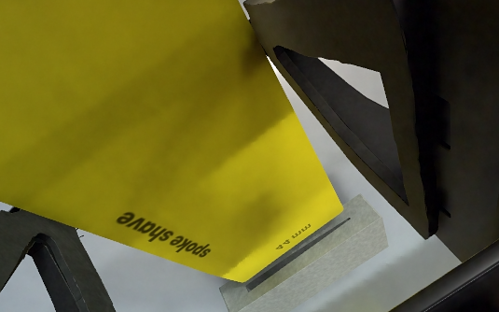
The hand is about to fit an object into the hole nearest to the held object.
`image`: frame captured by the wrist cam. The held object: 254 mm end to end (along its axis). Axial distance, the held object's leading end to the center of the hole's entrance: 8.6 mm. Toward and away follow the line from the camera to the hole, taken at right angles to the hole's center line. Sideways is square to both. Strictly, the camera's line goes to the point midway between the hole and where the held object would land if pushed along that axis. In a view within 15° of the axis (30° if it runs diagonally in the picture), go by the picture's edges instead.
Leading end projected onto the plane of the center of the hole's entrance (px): (297, 252)
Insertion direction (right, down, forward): [0.36, 0.48, 0.80]
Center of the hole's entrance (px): (297, 252)
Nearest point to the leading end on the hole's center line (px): (293, 246)
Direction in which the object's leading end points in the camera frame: [0.36, 0.31, 0.88]
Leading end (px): (292, 246)
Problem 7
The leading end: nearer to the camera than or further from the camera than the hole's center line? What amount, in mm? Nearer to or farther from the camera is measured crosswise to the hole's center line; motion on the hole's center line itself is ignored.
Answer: 0 mm
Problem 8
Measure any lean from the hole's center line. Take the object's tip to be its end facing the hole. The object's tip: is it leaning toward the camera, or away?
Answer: away
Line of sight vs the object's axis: 23.6 degrees
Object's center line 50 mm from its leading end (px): (259, 219)
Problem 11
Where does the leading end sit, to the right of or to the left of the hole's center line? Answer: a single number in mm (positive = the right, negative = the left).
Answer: 0
